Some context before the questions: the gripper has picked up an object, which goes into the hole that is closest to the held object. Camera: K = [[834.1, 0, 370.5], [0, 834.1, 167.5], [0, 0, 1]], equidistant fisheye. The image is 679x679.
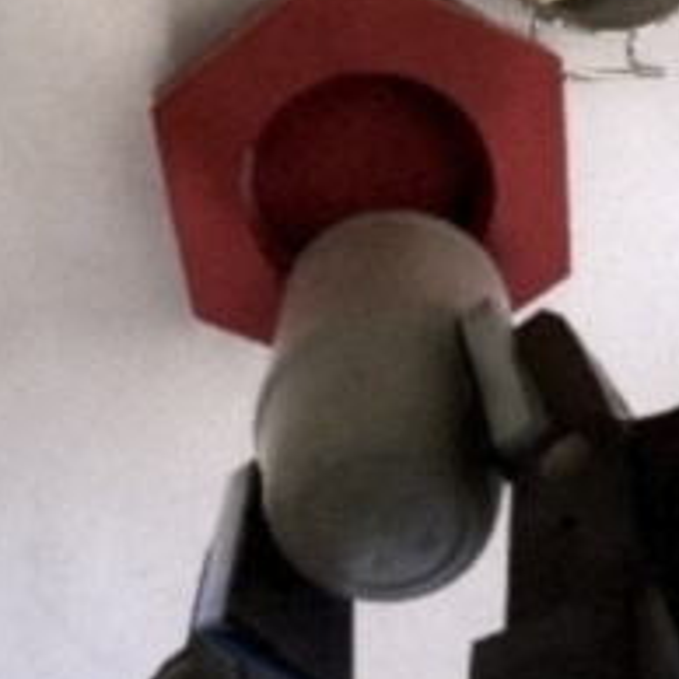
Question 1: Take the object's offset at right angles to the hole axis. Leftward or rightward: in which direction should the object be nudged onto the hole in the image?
Leftward
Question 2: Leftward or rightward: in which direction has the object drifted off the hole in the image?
Rightward
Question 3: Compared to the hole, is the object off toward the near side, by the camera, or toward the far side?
Toward the far side, 24 mm.
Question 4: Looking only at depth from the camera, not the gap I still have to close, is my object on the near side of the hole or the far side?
It's on the far side.
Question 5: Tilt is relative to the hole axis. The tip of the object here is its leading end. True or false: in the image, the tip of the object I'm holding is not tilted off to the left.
True
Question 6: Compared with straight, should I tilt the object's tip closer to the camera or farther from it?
Closer to the camera.
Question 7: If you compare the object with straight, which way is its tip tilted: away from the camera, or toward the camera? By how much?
Away from the camera, 9 degrees
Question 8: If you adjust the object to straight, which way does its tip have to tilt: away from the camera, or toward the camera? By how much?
Toward the camera, 9 degrees
